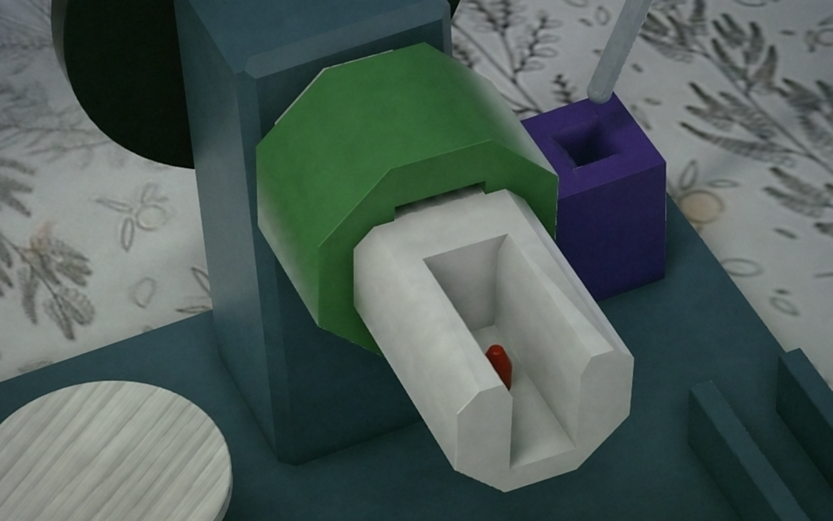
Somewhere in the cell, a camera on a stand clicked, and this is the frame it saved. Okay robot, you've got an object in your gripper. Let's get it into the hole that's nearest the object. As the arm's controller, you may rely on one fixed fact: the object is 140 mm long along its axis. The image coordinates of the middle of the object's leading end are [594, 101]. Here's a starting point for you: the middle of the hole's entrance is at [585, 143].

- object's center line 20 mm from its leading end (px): [629, 23]
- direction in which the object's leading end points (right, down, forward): [-0.33, 0.79, 0.52]
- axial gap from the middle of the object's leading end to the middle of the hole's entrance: 0.0123 m
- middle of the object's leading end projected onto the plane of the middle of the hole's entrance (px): [595, 144]
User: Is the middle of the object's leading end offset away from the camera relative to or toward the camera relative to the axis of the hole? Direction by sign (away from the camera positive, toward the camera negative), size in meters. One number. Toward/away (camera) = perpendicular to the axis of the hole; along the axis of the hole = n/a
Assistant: -0.0003
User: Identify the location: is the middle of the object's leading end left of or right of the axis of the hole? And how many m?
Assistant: right, 0.0021 m
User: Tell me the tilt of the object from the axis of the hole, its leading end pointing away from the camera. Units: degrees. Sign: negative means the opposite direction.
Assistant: -12
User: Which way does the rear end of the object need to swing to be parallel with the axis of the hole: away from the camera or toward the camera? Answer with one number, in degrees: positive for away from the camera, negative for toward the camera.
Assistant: -12
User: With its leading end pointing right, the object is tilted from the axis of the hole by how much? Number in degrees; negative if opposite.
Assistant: -22
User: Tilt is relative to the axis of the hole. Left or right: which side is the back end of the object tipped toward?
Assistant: Right
